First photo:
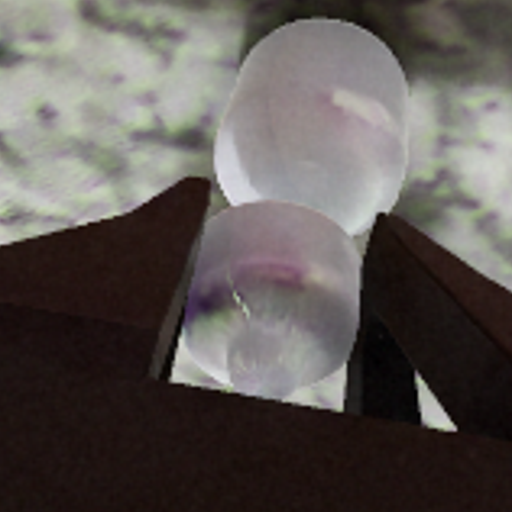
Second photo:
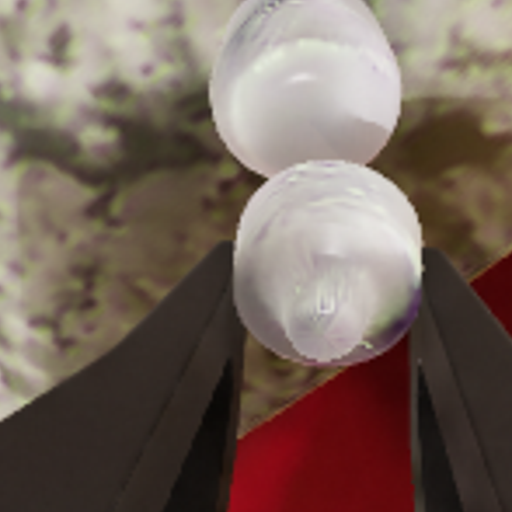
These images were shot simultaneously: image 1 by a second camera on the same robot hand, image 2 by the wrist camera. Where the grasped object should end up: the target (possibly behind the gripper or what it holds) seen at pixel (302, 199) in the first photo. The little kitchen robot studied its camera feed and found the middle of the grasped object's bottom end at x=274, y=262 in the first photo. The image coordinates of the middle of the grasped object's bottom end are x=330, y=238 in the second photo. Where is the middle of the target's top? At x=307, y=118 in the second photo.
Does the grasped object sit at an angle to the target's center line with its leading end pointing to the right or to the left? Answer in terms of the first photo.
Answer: Left
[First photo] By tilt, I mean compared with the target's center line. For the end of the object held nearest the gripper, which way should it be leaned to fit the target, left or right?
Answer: left
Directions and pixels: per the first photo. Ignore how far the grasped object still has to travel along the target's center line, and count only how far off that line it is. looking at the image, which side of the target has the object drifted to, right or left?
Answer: left
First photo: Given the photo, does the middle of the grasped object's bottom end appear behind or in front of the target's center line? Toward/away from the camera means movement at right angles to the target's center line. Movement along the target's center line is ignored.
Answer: In front
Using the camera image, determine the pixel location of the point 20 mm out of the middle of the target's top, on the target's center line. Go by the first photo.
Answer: x=283, y=291
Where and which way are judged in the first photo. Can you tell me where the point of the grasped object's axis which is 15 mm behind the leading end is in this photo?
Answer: x=267, y=347
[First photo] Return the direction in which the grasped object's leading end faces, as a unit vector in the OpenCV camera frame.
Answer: [0.02, -0.57, 0.82]
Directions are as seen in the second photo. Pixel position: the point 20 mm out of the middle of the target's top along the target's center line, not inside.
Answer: x=311, y=180
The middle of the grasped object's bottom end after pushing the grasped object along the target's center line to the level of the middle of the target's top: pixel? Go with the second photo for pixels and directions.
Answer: x=322, y=162
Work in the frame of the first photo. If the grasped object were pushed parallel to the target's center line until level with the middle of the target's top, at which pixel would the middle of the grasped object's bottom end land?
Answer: x=296, y=159
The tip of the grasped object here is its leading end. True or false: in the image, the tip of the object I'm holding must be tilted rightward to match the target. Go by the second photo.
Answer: False
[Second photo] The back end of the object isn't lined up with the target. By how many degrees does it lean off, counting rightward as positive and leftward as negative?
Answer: -4.6°
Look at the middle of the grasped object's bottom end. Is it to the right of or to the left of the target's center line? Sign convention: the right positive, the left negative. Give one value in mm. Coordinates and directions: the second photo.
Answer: 1.7
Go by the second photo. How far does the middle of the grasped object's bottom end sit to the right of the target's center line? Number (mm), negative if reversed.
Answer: 1.7
